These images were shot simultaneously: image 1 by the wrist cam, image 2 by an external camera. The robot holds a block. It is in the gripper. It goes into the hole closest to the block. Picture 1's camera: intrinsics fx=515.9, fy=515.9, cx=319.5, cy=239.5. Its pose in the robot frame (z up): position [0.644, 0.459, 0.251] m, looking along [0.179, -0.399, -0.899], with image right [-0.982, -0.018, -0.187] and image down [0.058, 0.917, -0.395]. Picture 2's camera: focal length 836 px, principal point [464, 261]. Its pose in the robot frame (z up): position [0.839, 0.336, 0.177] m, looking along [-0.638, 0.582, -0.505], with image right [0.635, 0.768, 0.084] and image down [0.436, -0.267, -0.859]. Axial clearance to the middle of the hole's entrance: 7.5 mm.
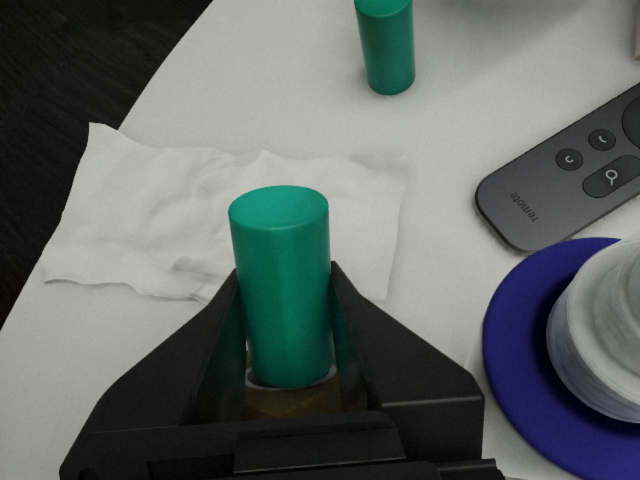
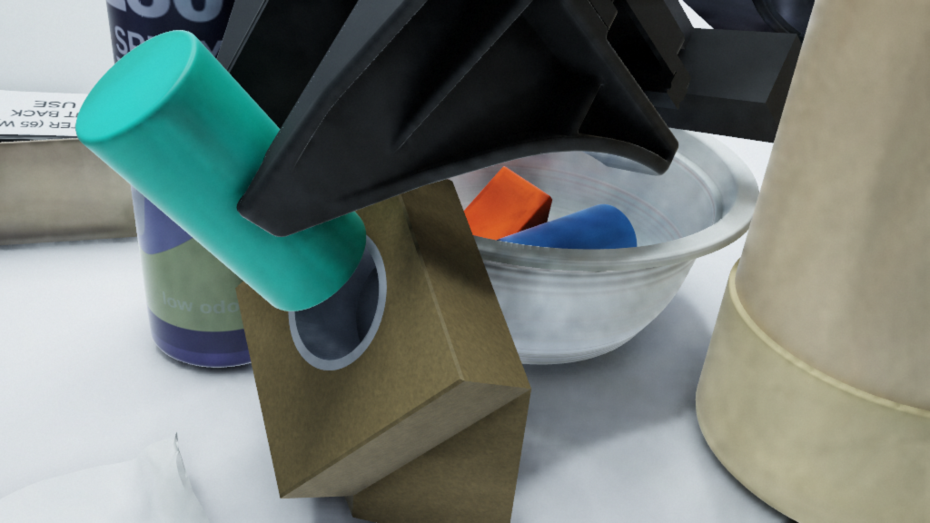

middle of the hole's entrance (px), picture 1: [288, 372]
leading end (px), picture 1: [292, 358]
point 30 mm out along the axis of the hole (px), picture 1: [281, 291]
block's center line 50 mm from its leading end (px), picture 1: [280, 233]
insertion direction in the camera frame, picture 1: [0.07, 0.99, 0.09]
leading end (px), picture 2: [315, 260]
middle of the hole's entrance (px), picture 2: [334, 297]
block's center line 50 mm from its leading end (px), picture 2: [170, 118]
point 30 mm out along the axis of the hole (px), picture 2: [231, 277]
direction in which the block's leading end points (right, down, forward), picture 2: [0.45, 0.56, 0.69]
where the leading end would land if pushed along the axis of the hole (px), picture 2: [339, 265]
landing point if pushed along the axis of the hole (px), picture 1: [293, 379]
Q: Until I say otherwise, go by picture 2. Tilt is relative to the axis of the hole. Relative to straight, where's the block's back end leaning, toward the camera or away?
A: It's leaning toward the camera.
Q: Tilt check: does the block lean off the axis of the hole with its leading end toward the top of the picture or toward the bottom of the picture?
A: down
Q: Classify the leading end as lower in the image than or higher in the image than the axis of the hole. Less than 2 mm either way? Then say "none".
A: higher
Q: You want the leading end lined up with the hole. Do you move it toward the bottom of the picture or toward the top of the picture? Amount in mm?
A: down, 8.0 mm
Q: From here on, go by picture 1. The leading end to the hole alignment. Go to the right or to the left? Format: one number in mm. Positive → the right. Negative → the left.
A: -1.8
